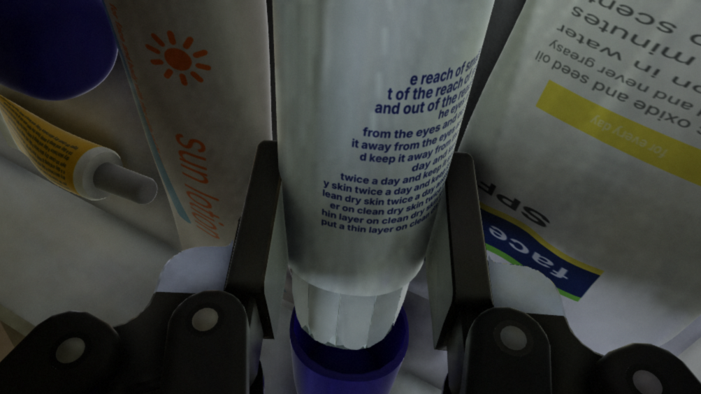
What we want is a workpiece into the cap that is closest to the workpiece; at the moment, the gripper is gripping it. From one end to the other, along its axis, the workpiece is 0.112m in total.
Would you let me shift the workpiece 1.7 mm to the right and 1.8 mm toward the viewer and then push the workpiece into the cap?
No. Swing the workpiece's back end 6.1° away from the viewer, pivoting on its leading end. Then make that move, and guide it straight in.
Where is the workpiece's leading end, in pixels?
(347, 300)
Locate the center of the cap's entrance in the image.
(350, 323)
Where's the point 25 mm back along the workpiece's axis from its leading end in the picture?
(354, 245)
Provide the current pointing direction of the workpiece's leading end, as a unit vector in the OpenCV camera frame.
[-0.07, 0.71, 0.70]
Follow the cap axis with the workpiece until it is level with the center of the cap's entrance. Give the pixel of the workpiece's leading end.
(345, 318)
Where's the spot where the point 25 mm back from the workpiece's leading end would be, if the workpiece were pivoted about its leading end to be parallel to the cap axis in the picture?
(356, 238)
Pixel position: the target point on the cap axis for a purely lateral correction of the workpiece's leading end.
(352, 306)
